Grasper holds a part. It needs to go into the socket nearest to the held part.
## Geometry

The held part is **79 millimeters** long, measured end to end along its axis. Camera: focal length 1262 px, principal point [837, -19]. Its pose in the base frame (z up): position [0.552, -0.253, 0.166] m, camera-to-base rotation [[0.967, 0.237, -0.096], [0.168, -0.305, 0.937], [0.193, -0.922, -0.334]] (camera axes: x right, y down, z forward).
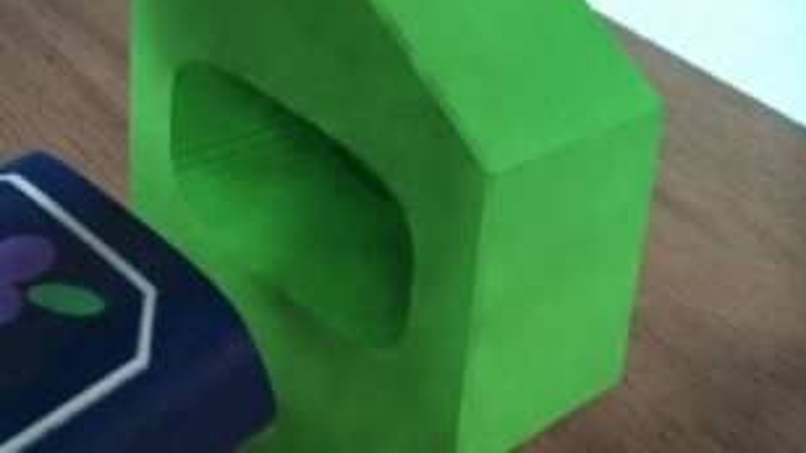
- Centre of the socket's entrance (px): [281, 199]
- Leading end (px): [152, 278]
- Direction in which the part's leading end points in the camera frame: [0.59, -0.43, 0.69]
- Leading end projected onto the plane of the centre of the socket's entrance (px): [261, 238]

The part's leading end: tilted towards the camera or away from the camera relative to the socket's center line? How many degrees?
10 degrees towards

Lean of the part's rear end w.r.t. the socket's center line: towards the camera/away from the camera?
Away

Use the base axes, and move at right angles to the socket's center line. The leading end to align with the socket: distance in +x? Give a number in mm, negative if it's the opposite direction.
2.8

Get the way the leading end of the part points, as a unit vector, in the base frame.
[0.40, 0.87, 0.28]

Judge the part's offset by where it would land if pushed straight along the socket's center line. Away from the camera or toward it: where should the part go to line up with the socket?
Toward it

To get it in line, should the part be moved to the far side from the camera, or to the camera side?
To the camera side, 6.3 mm.

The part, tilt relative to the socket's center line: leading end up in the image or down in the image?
Up

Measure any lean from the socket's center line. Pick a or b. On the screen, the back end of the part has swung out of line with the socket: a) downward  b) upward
a

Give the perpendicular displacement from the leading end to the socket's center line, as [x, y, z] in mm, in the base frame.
[2.8, -1.3, 6.3]
